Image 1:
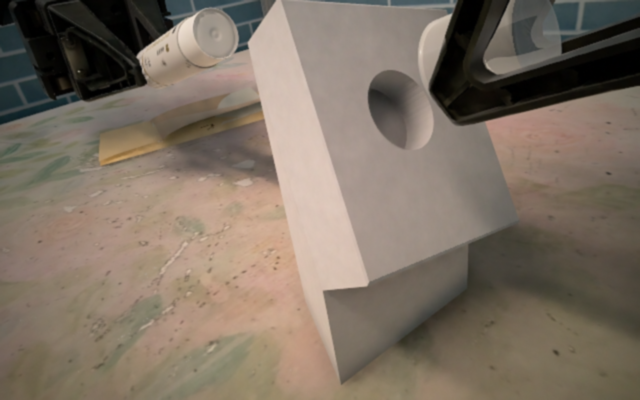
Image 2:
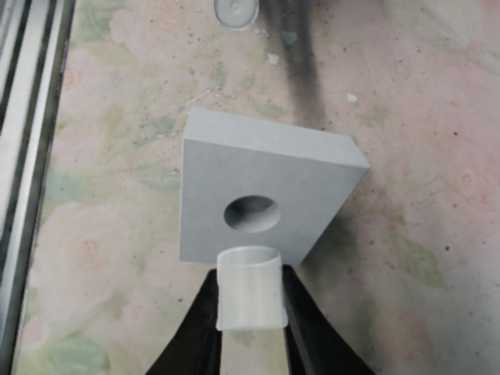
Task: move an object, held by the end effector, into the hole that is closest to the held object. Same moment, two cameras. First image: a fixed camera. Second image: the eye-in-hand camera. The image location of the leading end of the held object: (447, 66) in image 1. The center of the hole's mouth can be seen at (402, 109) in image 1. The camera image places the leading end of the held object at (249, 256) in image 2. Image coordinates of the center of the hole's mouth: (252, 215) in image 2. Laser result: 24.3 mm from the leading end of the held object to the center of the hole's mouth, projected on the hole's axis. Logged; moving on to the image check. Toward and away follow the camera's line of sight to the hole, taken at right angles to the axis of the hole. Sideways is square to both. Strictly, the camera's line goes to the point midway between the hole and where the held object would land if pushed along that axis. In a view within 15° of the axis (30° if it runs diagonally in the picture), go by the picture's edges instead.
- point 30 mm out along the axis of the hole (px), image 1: (475, 65)
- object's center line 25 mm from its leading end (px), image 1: (536, 38)
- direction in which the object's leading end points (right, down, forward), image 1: [-0.60, 0.01, 0.80]
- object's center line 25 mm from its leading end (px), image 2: (252, 327)
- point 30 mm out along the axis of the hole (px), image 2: (257, 273)
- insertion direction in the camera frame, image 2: [-0.05, -0.68, 0.73]
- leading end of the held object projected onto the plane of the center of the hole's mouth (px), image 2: (246, 211)
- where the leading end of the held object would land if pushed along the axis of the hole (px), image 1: (391, 102)

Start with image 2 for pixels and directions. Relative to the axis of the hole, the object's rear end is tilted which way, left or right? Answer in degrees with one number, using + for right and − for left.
-1

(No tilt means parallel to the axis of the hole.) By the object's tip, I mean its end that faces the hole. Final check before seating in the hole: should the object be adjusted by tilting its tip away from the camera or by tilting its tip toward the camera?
It should be adjusted by tilting its tip 14° away from the camera.

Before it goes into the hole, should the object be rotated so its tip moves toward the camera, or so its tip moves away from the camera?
It should be rotated so its tip moves away from the camera.

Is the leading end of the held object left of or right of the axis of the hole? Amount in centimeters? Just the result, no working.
left, 0.28 cm

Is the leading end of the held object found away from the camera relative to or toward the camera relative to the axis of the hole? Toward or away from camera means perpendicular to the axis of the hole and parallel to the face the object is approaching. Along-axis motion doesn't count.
toward

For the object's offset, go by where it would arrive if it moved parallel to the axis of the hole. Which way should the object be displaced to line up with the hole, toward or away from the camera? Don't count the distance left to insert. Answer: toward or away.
away

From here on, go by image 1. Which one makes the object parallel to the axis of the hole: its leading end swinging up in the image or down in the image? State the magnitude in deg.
down, 14°
